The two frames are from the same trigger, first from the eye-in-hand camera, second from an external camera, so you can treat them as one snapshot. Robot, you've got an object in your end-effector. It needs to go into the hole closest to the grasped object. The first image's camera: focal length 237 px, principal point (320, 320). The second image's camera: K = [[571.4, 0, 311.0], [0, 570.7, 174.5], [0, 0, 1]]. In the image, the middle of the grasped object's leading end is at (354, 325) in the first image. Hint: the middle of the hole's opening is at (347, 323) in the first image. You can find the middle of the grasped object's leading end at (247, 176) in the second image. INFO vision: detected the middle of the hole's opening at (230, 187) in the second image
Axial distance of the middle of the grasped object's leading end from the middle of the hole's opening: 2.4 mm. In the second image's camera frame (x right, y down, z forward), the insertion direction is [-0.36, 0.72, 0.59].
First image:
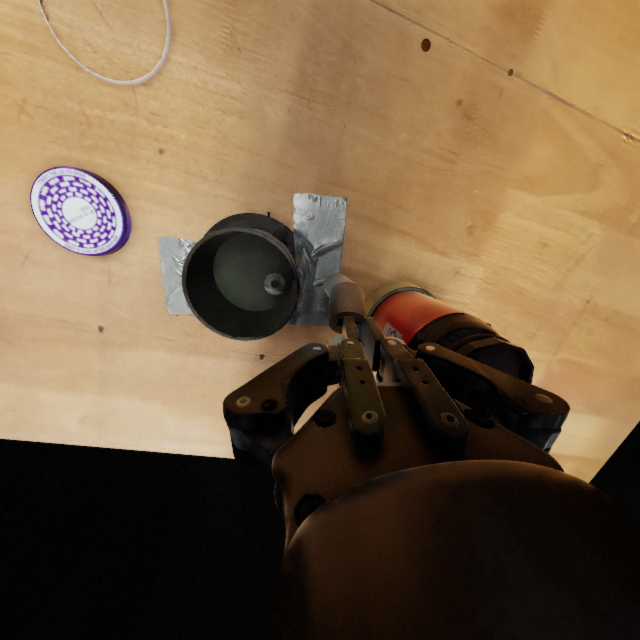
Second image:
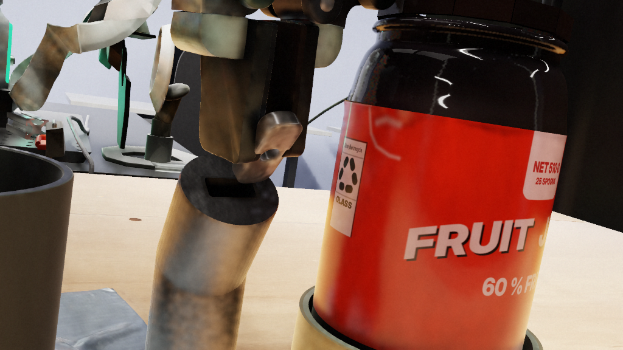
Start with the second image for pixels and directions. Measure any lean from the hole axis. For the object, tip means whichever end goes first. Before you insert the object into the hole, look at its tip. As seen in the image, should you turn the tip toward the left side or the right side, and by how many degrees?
The right side, 8 degrees

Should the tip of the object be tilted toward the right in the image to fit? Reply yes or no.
yes

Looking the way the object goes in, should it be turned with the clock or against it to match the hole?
With it

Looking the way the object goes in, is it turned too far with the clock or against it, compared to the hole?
Against it

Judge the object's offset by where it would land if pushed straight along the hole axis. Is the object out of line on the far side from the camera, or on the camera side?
On the far side from the camera, 4 mm.

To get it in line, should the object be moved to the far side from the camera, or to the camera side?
To the camera side, 4 mm.

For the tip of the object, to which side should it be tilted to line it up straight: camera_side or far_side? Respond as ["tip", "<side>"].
["tip", "camera_side"]

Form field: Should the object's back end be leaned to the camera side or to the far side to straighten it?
The back end should be leaned 6° to the far side.

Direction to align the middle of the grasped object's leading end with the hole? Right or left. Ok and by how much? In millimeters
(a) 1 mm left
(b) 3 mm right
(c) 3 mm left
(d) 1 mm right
c

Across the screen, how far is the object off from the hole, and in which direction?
3 mm to the right

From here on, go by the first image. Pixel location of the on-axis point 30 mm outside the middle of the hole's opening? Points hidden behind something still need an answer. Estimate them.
(349, 357)

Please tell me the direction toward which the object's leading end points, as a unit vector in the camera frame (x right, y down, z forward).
[0.00, -0.87, 0.50]

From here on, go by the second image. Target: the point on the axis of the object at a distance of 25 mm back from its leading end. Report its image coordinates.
(286, 118)

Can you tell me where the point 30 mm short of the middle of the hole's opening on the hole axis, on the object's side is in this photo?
(263, 103)

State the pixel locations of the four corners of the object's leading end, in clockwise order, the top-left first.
(229, 171), (258, 168), (265, 182), (236, 185)

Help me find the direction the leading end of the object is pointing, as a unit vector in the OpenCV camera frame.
[-0.47, 0.61, 0.64]

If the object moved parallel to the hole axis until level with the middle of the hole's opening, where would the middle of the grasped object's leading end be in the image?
(245, 182)

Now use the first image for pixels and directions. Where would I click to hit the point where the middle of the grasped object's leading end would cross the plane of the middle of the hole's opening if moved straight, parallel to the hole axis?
(354, 323)
